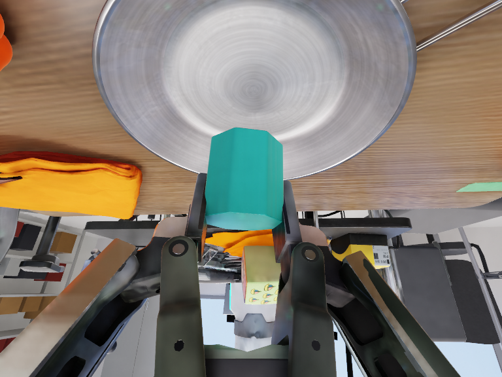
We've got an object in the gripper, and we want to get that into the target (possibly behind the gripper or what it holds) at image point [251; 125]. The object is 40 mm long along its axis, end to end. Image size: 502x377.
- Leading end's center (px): (246, 149)
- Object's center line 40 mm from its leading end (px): (242, 222)
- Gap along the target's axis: 6.7 mm
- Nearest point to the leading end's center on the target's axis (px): (251, 136)

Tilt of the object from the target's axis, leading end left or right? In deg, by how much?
Right, 1°

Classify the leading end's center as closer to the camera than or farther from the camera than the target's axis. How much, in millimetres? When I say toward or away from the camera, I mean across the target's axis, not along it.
Farther, 11.6 mm

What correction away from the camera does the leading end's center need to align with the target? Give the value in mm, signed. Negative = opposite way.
-11.6
